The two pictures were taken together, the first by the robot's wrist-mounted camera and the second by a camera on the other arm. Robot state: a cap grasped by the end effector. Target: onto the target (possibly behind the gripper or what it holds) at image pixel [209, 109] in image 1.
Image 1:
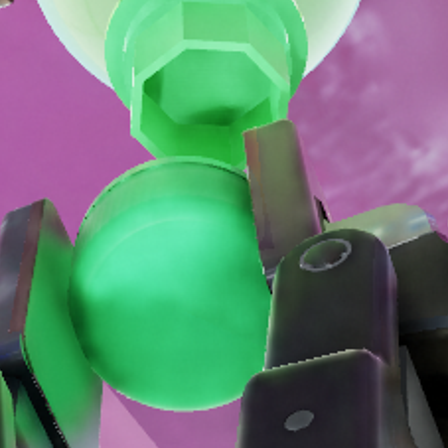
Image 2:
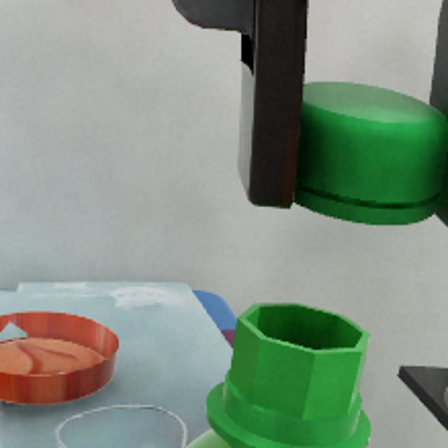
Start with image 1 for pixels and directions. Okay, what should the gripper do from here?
Tilt the cap's tail end 14° away from the camera, pivoting on its leading end. Move the cap 4 mm right and 9 mm toward the camera. Then guide it straight on.
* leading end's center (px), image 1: [185, 260]
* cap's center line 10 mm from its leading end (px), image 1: [185, 290]
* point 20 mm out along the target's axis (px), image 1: [214, 185]
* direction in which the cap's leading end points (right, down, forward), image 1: [-0.03, -0.26, 0.96]
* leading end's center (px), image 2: [355, 188]
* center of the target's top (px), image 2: [305, 325]
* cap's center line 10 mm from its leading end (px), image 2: [361, 135]
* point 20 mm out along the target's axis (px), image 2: [322, 216]
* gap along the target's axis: 25 mm
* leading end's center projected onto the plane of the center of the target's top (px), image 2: [333, 316]
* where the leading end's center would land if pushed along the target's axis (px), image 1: [182, 160]
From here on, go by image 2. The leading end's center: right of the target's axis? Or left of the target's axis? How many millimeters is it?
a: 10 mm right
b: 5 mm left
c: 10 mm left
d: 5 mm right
d
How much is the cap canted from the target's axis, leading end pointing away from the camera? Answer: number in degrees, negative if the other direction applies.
14
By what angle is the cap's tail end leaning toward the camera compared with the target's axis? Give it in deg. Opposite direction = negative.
14
